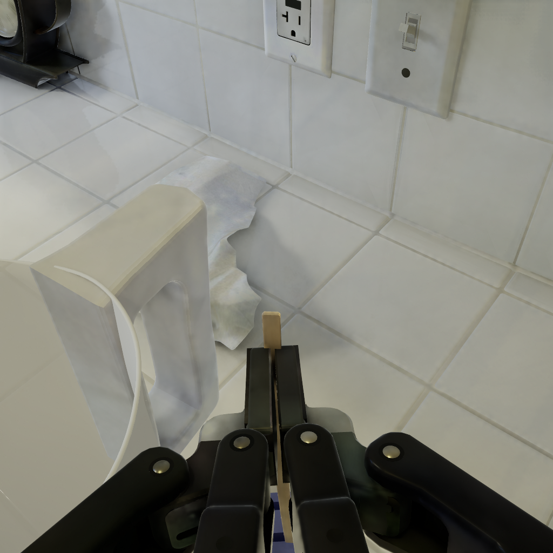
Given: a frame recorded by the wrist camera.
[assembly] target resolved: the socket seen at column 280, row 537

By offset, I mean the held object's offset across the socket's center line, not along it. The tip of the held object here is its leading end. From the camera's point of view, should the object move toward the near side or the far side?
Toward the far side.
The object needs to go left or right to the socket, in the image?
Left
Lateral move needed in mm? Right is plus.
-5 mm
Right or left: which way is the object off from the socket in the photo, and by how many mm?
Right, 5 mm
